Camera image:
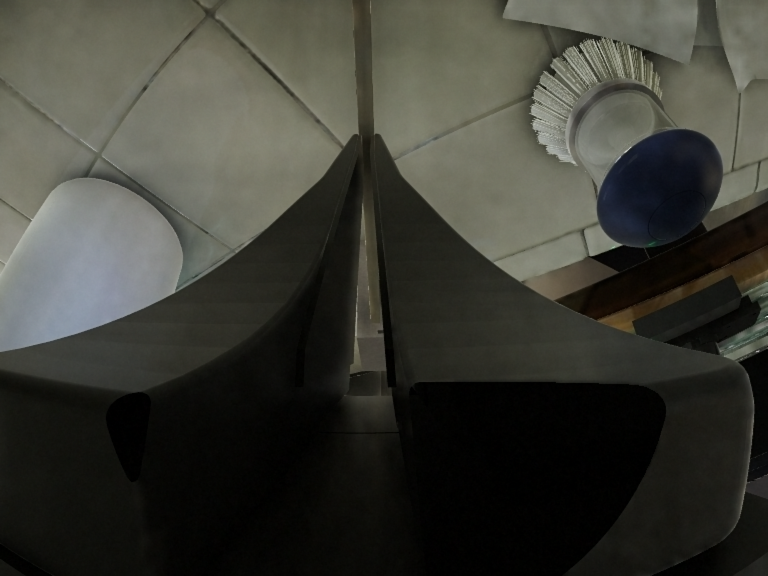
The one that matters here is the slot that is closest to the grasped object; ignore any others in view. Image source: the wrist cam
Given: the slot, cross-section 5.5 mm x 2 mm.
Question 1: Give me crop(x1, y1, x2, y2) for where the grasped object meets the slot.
crop(320, 270, 420, 370)
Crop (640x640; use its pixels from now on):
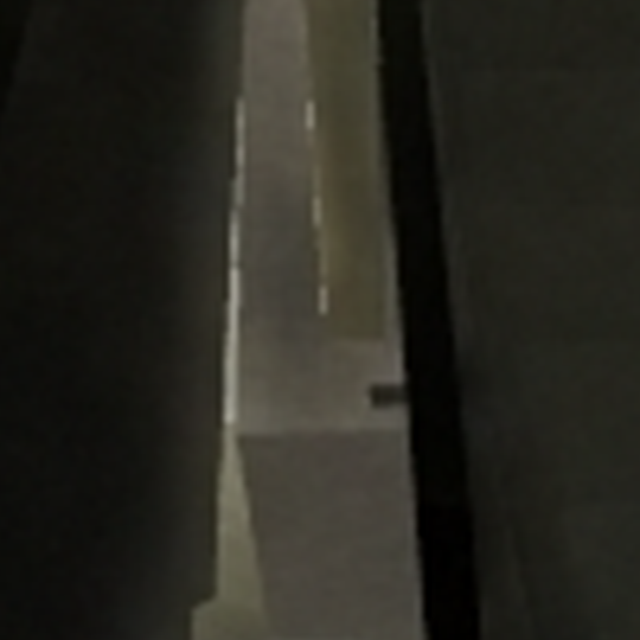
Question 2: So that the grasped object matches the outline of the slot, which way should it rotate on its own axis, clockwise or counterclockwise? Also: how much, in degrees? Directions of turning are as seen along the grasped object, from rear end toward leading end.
Hard to tell from this view: somewhere between 13° clockwise and 16° counterclockwise. A closer look or another angle would help.
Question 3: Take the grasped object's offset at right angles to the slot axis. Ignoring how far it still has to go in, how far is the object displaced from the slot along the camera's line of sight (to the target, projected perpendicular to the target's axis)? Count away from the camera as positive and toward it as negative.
+2 mm
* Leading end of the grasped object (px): (355, 334)
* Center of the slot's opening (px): (401, 395)
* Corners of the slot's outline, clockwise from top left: (368, 385), (434, 383), (435, 405), (368, 406)
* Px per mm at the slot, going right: 12.0
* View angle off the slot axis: 27°
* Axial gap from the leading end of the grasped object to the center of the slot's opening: 7 mm
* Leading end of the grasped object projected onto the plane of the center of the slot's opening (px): (357, 374)
